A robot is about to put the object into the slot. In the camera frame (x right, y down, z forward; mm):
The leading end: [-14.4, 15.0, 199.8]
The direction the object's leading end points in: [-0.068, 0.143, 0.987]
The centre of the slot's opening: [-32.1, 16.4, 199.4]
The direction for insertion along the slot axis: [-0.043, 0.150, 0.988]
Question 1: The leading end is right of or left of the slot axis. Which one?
right
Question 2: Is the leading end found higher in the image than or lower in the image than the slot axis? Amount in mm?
higher, 1.5 mm
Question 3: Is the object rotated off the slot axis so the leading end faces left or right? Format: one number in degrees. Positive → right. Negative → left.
-1
